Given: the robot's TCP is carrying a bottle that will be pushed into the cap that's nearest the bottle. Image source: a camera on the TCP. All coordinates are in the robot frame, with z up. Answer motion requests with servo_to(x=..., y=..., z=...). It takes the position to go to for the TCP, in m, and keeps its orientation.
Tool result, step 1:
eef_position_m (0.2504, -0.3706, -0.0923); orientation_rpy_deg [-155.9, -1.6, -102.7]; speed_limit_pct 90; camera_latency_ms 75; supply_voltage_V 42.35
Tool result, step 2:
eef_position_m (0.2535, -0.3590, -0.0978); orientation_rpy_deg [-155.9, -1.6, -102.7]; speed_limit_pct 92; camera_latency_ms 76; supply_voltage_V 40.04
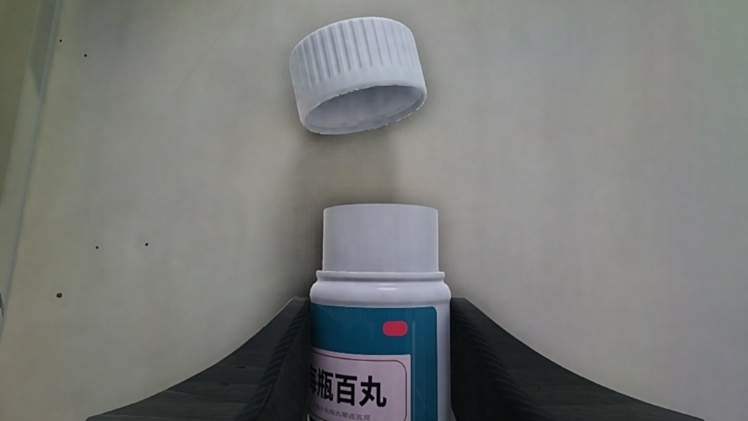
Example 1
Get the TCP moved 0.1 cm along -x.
servo_to(x=0.2525, y=-0.3590, z=-0.0978)
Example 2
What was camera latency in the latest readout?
76 ms
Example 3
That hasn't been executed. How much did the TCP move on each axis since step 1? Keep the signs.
(0.0031, 0.0116, -0.0055)
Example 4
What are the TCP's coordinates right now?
(0.2535, -0.3590, -0.0978)
